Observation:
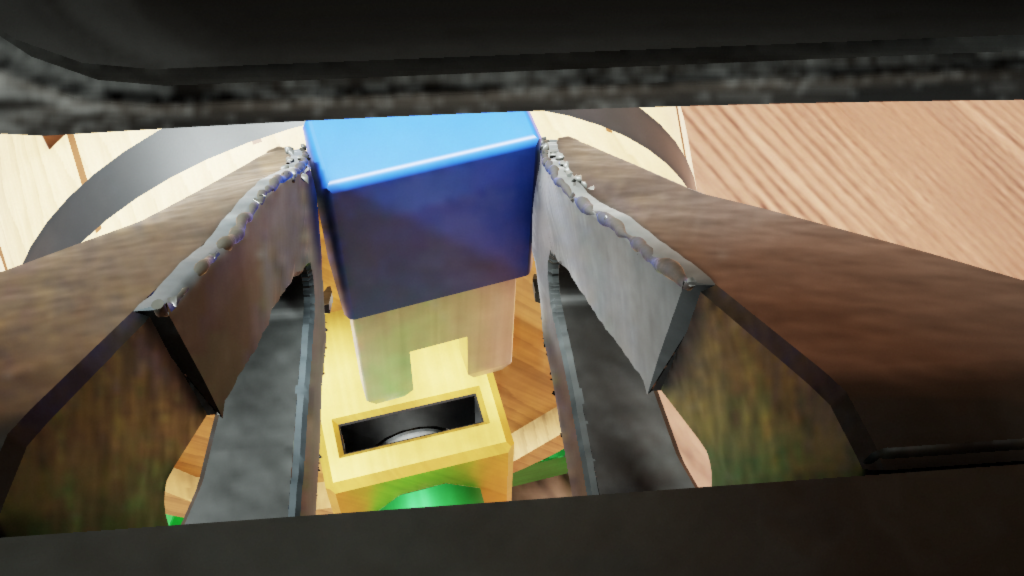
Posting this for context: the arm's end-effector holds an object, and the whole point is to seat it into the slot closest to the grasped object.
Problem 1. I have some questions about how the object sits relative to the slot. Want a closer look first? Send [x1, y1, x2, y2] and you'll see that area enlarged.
[120, 6, 690, 576]
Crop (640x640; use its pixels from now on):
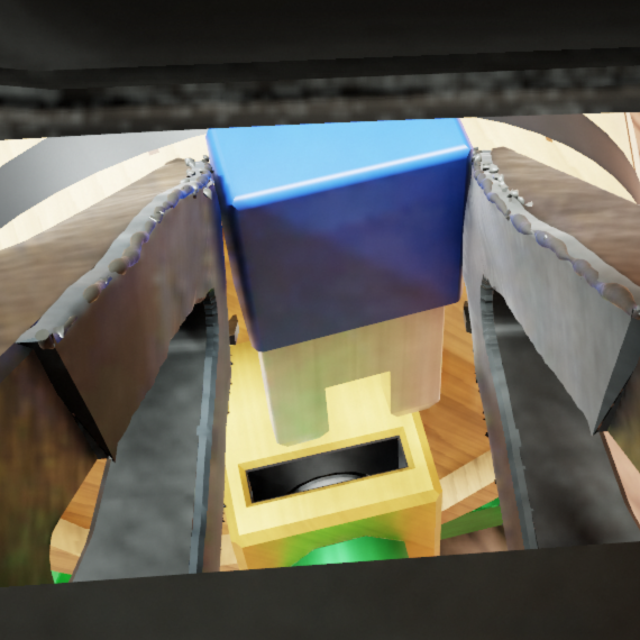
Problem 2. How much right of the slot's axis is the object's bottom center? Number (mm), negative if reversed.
+4.3
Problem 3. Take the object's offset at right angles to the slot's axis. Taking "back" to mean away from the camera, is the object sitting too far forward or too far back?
too far forward
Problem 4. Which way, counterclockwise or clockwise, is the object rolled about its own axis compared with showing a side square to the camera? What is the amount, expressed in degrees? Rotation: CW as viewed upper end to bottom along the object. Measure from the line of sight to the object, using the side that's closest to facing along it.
Counterclockwise, 13°
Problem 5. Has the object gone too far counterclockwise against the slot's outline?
Yes
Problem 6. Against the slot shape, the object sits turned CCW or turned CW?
CCW
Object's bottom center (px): (356, 420)
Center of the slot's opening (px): (326, 466)
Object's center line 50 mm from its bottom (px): (339, 141)
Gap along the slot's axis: 15.2 mm
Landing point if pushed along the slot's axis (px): (360, 477)
